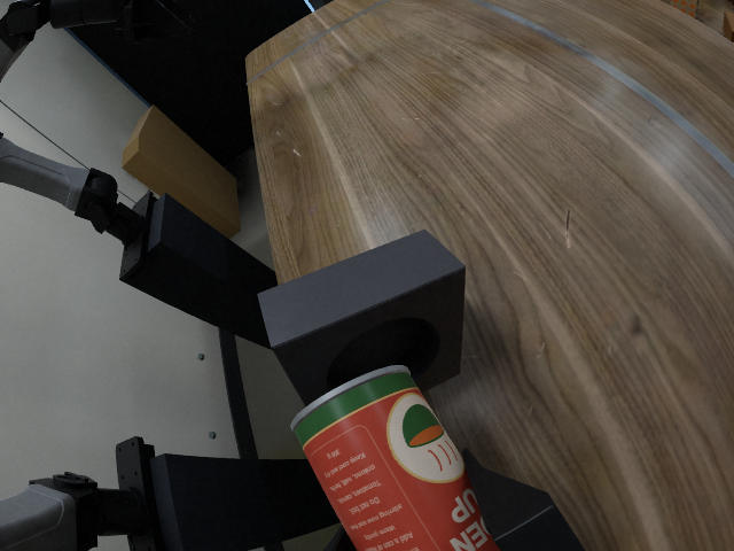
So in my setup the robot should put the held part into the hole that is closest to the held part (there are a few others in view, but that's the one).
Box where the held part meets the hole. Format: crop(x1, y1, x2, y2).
crop(180, 201, 530, 551)
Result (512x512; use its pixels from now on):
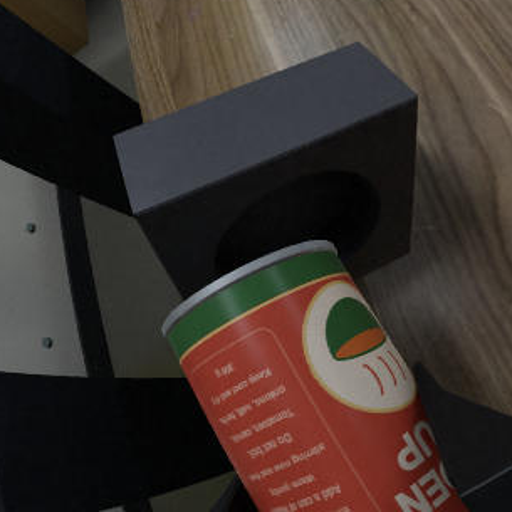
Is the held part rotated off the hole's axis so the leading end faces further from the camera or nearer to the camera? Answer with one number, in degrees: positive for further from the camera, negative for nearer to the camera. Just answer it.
-18
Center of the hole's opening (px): (301, 241)
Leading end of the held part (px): (250, 292)
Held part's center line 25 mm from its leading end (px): (284, 354)
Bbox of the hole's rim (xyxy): [214, 170, 380, 298]
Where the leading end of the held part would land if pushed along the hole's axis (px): (237, 266)
